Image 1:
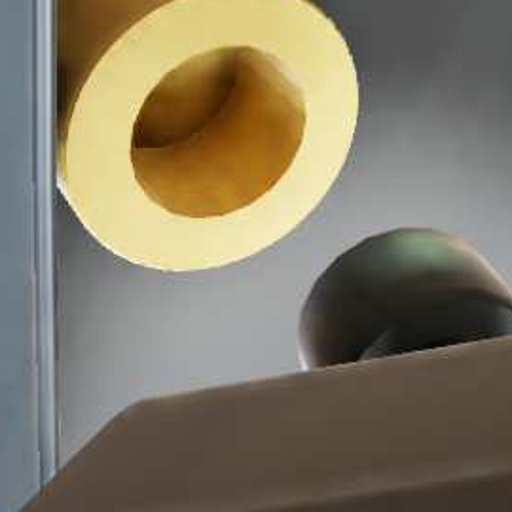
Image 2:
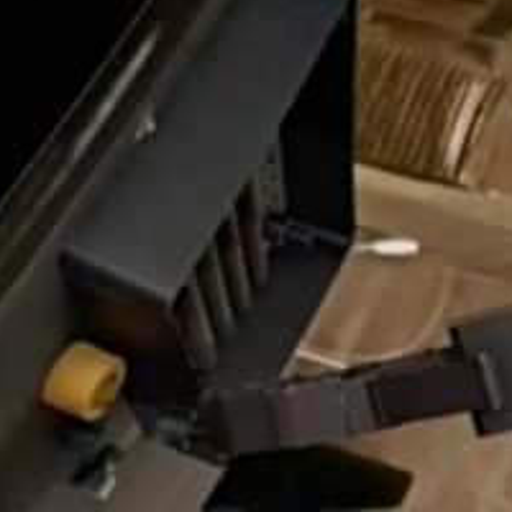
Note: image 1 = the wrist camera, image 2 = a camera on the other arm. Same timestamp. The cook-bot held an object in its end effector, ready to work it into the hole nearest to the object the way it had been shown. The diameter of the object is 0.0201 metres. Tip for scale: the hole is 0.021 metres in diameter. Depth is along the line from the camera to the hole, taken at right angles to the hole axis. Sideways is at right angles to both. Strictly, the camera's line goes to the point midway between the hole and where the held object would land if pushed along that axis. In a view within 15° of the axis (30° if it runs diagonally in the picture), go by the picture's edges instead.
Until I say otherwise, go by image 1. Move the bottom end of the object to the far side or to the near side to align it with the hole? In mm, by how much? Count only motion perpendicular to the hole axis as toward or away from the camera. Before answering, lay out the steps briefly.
Image 1: leading end at [397, 319], hole at [221, 134]
Image 2: leading end at [158, 423], hole at [105, 390]
Let g be the gap along the axis, d the offset away from image 1's camera, and s the offset to the right in image 1
s ≈ -0.2 mm
In image 1 it looks 24.5 mm out along the axis: 0.58 g + 0.81 d = 24.5
In image 2 it looks 26.9 mm out along the axis: 0.95 g - 0.25 d + 0.16 s = 26.9
Solving: g = 30.6 mm, d = 8.4 mm
=> 8.4 mm to the near side
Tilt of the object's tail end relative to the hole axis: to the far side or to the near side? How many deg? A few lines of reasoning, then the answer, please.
If it were straight, the object would be seen about 48° from end-on
It's seen about 34° from end-on
Its tail end leans 48 - 34 = 14° to the near side, so its leading end points to the far side
=> 14° to the near side
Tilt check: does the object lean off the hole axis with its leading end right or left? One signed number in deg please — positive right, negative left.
6
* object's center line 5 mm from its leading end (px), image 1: [413, 345]
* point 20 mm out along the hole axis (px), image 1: [304, 219]
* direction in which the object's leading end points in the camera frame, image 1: [-0.31, -0.33, 0.89]
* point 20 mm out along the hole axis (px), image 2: [145, 408]
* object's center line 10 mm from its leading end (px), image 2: [181, 428]
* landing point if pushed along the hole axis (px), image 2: [96, 396]
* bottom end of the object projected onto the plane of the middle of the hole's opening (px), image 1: [261, 178]
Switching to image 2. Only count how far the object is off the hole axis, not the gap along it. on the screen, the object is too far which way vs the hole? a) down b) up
a
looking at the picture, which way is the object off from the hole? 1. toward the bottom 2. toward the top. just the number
1
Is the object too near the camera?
Yes
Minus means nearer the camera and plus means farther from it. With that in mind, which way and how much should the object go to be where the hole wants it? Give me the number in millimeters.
+7.2 mm
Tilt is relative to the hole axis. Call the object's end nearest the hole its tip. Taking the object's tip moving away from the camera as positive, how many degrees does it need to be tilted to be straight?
9°
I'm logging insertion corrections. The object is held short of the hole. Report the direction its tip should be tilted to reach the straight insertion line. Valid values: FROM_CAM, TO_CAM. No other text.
FROM_CAM
